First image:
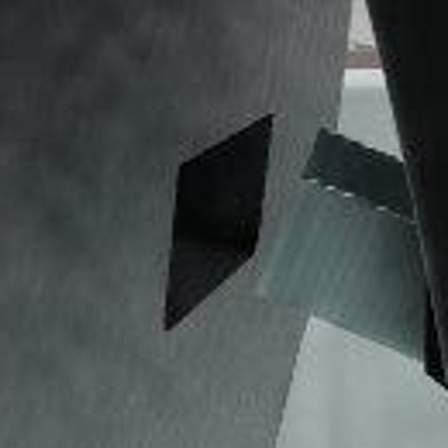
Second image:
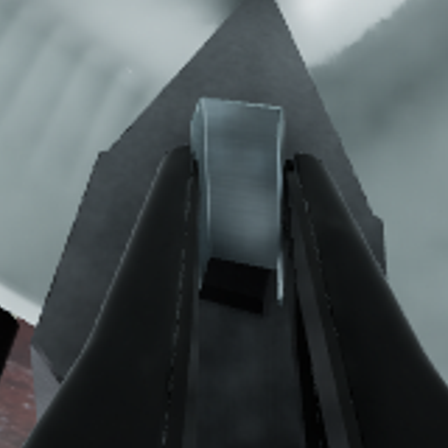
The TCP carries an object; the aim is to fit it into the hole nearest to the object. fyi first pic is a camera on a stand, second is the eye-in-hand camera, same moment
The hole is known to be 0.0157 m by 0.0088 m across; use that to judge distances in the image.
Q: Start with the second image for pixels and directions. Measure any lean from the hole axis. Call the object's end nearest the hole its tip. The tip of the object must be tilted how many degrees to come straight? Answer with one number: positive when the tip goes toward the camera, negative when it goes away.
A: -12.5°
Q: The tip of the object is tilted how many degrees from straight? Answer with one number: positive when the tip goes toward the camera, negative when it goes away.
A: +12.5°
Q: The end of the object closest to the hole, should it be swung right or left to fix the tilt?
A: It should be swung left.
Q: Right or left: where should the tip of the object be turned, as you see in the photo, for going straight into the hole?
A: left
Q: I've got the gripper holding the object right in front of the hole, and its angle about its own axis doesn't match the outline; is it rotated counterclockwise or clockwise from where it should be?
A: It's rotated 3.0° clockwise from where it should be.
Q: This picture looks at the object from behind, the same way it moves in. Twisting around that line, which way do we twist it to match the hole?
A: Counterclockwise.
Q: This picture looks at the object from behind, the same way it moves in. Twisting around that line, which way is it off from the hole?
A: Clockwise.
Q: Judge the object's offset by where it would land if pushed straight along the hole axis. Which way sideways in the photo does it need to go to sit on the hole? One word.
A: left
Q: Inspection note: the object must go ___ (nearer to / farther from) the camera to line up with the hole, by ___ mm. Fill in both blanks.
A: Farther from, 2 mm
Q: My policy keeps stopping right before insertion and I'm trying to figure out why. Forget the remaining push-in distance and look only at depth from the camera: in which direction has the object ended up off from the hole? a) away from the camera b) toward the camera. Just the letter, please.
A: b
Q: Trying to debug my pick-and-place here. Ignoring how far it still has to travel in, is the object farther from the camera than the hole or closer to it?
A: Closer
